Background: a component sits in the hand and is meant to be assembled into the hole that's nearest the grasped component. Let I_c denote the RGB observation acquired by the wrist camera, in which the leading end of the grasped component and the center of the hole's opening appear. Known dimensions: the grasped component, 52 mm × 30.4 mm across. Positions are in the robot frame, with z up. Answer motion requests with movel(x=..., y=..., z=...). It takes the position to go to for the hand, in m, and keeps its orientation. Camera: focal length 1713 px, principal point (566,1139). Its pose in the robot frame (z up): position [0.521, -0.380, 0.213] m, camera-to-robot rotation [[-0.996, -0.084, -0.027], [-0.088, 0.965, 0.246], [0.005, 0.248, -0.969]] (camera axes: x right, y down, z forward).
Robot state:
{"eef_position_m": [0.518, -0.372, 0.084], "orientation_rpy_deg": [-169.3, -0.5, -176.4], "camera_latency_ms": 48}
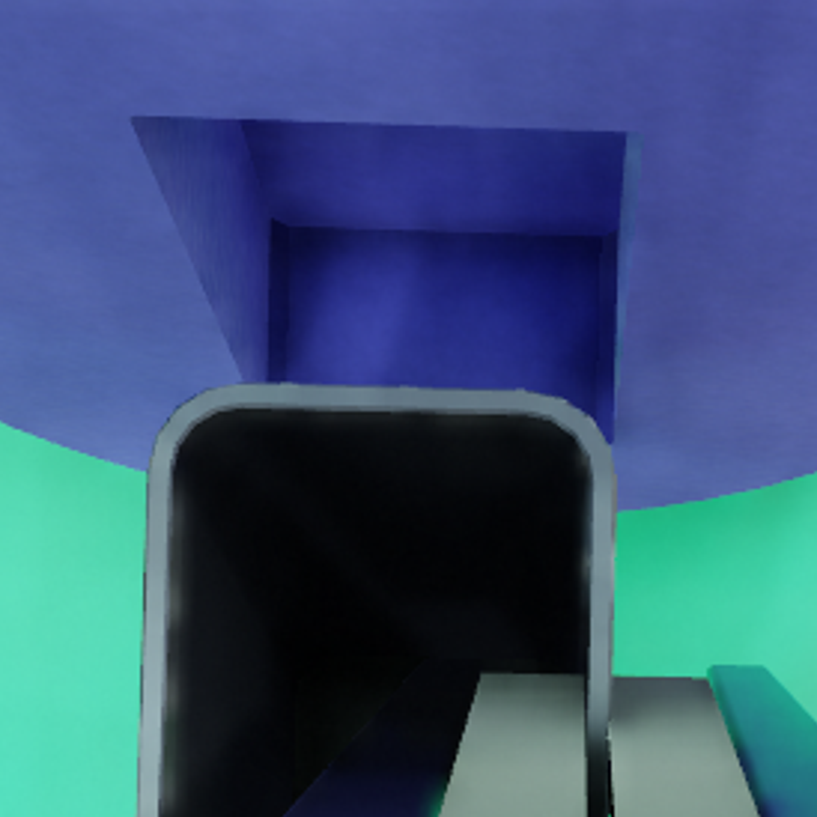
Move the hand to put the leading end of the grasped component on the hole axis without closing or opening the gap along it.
movel(x=0.518, y=-0.372, z=0.085)

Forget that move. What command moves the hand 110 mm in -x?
movel(x=0.408, y=-0.372, z=0.084)

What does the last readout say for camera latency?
48 ms
